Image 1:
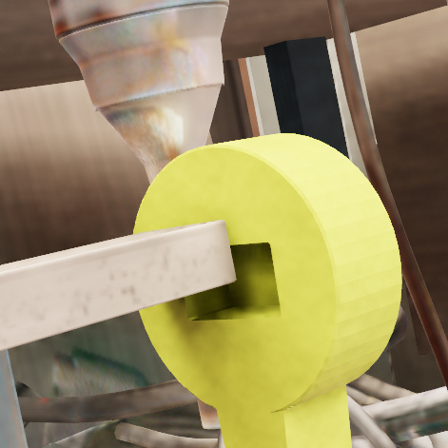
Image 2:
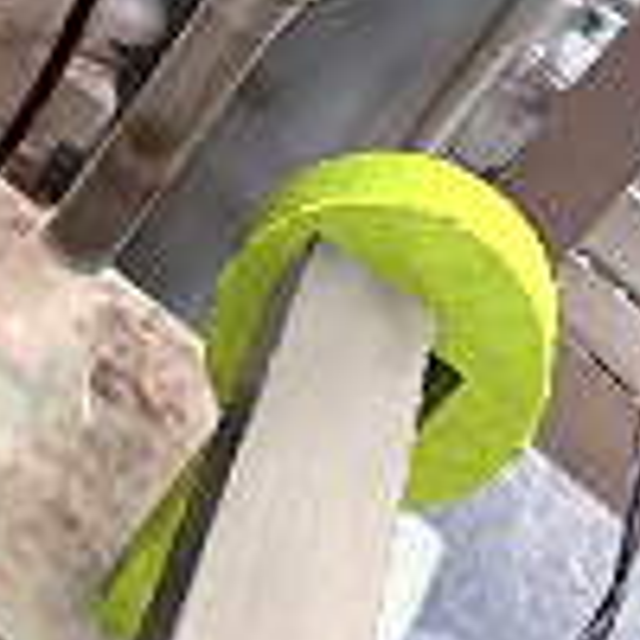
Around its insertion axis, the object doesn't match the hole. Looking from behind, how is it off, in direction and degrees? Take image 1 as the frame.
Counter-clockwise by 2.5°
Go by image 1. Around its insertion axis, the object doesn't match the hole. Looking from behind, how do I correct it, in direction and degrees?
Clockwise by 2.5°
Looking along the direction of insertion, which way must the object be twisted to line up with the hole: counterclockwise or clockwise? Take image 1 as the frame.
clockwise
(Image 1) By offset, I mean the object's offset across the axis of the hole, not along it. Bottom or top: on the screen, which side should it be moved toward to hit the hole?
bottom
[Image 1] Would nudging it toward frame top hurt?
Yes
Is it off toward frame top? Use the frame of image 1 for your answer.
Yes
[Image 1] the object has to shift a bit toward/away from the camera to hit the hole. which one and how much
toward, 9.9 mm
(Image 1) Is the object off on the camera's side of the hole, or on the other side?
the other side
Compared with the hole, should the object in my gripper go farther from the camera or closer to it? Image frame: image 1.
It should go closer to the camera.
